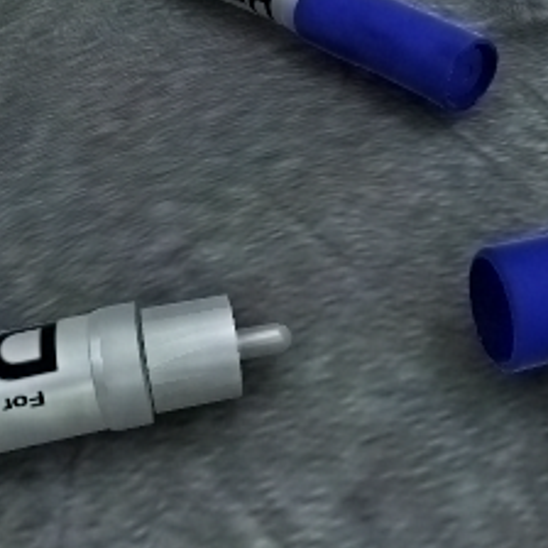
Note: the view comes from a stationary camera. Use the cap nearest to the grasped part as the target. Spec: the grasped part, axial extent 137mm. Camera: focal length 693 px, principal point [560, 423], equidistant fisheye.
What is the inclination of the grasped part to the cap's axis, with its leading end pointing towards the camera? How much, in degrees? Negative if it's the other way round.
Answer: -7
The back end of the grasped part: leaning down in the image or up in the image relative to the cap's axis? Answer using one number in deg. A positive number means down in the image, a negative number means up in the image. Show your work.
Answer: Leading end at [291, 336]
30 mm back along its center line: [63, 378]
If it were straight, that would be at [73, 399]
The difference has a component of 21.5 px up in the image
At about 8.11 px/mm, that's 21.5 / 8.11 = 2.7 mm
Its back end leans asin(2.7 / 30) = 5° that way, so its leading end points down in the image
Answer: -5
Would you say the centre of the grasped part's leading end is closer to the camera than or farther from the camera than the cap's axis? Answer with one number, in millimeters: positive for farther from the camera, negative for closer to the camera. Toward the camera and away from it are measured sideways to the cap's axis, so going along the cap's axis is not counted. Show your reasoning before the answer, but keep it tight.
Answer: Leading end at [291, 336], cap at [490, 311]
Gap along the axis ≈ 24.9 mm
Pushed straight in, it lands at [470, 292]
Its miss has a component of 15.6 px farther from the camera
Scale that way ≈ 2.43 px/mm
Offset = 15.6 / 2.43 = 6.4 mm
Answer: +6.4
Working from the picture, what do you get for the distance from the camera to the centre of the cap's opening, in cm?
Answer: 8.9 cm
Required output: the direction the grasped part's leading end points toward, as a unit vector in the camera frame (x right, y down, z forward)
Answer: [0.84, -0.19, 0.51]
